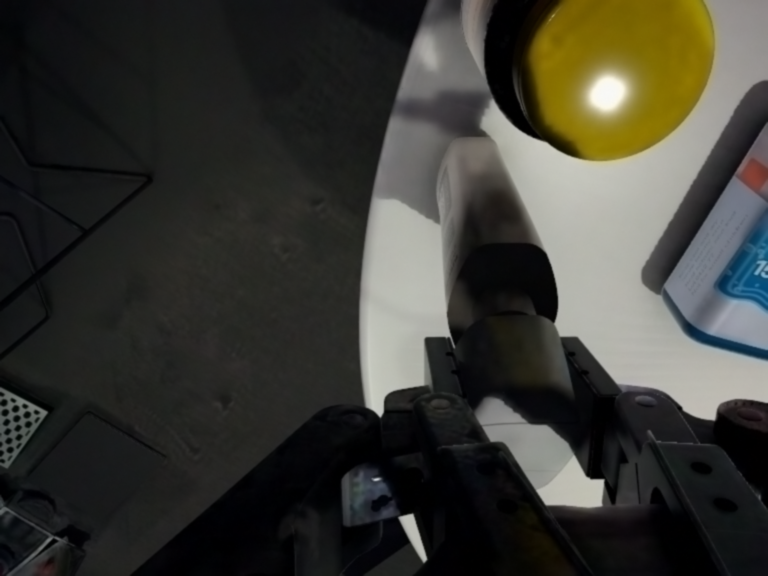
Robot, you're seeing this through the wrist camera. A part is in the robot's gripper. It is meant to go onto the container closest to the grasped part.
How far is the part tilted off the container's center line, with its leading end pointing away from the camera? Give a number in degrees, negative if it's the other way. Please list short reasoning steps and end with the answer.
Leading end at (503, 373)
20 mm back along its center line: (517, 437)
If it were straight, that would be at (515, 427)
The difference has a component of 11.2 px farther from the camera
At about 2.93 px/mm, that's 11.2 / 2.93 = 3.8 mm
Its rear end leans asin(3.8 / 20) = 11° that way, so its leading end points closer to the camera
Answer: -11
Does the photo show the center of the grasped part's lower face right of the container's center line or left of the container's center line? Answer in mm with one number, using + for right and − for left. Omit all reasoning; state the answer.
-3.7
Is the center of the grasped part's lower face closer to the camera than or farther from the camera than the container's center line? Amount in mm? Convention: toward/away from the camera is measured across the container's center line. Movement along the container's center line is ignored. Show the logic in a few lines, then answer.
Leading end at (503, 373), container at (509, 337)
Gap along the axis ≈ 6.4 mm
Pushed straight on, it lands at (500, 358)
Its miss has a component of 18.7 px farther from the camera
Scale that way ≈ 2.84 px/mm
Offset = 18.7 / 2.84 = 6.6 mm
Answer: 6.6 mm farther
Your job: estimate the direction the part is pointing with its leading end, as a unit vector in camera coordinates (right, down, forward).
[-0.01, -0.68, 0.73]
